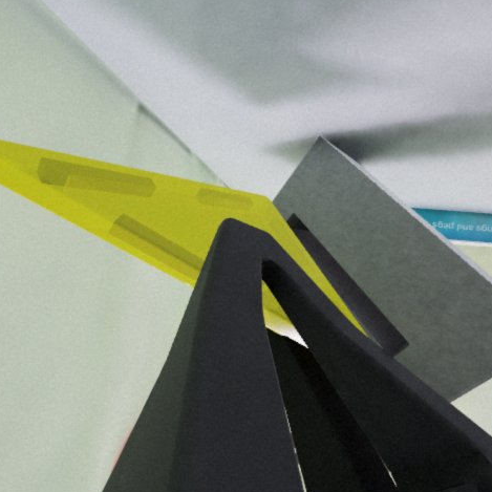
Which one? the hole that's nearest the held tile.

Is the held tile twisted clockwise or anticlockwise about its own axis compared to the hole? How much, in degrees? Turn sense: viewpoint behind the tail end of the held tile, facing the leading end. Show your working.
Across its leading end, its midline runs from x=263, y=201 to x=389, y=380
Matched to the hole, that would run from x=257, y=208 to x=399, y=374
So it's rolled about 6° clockwise
Answer: 6° clockwise
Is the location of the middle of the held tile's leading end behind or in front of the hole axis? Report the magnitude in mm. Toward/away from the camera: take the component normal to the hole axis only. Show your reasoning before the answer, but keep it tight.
Leading end at x=318, y=279, hole at x=336, y=276
Gap along the axis ≈ 30.3 mm
Pushed straight in, it lands at x=354, y=274
Its miss has a component of 17.6 px toward the viewer
Scale that way ≈ 2.16 px/mm
Offset = 17.6 / 2.16 = 8.1 mm
Answer: 8.1 mm in front
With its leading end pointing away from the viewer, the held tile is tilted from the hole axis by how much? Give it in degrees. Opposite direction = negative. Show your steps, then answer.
If it were straight, the held tile would be seen about 30° from end-on
It's seen about 29° from end-on
Its tail end leans 30 - 29 = 1° toward the viewer, so its leading end points away from the viewer
Answer: +1
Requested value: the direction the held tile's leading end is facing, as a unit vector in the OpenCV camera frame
[0.55, -0.02, 0.83]
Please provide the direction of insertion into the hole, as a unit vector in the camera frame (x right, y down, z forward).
[0.58, 0.03, 0.81]
